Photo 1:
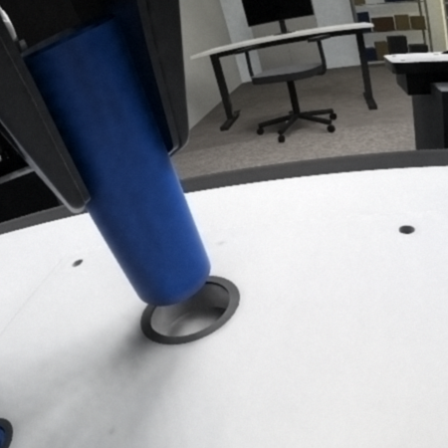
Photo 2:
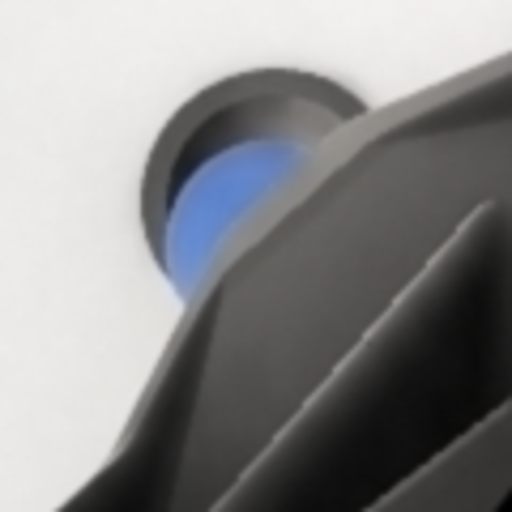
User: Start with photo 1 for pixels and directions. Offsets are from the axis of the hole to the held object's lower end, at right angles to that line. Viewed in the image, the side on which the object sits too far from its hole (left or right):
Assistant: Left

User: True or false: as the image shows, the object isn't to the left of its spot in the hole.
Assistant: False

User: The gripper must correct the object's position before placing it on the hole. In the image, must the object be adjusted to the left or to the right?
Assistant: To the right

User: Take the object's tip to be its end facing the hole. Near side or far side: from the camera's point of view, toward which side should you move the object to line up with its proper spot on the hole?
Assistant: Near side

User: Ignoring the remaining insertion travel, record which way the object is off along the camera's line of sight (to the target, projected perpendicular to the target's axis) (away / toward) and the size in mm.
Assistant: Away, 2.2 mm

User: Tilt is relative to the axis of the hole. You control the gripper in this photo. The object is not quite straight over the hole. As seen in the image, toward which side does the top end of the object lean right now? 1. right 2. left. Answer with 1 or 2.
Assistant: 2

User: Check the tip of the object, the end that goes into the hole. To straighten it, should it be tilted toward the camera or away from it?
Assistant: Toward the camera
